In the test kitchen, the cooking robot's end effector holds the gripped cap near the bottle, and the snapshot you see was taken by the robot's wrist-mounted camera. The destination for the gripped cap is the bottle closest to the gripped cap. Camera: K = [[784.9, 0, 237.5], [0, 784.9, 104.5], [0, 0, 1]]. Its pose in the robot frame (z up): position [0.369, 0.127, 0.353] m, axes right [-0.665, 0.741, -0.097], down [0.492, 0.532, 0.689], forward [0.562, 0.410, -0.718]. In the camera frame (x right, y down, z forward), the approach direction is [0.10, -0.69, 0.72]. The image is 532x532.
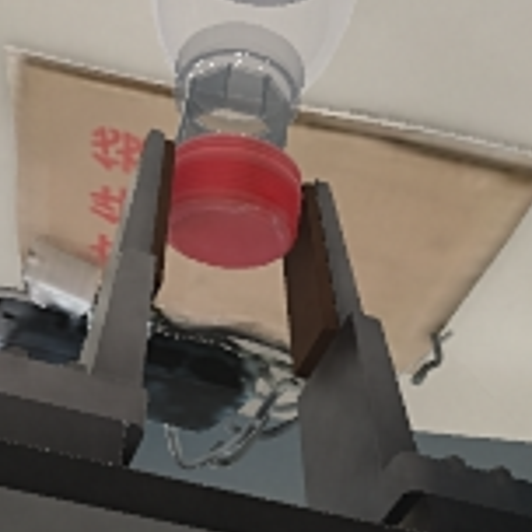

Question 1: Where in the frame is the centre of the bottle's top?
(229, 144)
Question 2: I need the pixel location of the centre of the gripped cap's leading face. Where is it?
(234, 173)
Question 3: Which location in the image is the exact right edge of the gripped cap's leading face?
(301, 183)
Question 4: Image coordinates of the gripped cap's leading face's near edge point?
(240, 132)
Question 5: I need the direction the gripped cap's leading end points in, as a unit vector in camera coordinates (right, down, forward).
[0.12, -0.77, 0.63]
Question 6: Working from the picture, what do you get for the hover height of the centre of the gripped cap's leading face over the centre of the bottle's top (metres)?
0.0053
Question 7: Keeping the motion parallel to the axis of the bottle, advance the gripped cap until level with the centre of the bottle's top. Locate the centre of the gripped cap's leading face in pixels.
(236, 156)
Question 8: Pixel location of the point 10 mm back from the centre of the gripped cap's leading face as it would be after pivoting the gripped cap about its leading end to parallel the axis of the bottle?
(230, 206)
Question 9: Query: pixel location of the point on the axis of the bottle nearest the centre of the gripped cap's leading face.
(227, 160)
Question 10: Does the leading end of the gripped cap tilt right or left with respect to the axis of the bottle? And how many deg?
0.7 degrees right
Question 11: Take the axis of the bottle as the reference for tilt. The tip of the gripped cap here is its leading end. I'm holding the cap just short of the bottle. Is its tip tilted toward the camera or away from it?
Toward the camera.
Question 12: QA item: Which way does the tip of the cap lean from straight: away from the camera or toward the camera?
The tip leans 6.7° toward the camera.
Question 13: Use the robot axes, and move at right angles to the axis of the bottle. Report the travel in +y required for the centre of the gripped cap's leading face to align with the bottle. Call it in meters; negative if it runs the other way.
-0.0040
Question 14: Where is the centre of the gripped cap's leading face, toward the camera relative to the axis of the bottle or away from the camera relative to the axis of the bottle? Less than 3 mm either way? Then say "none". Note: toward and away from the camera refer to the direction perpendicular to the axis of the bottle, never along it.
away
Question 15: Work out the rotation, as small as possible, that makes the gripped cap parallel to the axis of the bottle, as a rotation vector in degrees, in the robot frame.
[3, -6, 0]
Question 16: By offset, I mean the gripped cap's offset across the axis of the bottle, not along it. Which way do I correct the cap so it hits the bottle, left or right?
left
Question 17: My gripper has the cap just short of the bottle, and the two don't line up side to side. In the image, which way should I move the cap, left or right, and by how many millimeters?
Left, 2.2 mm
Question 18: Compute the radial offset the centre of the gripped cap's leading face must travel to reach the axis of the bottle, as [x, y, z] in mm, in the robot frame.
[-1.8, -4.0, 0.0]
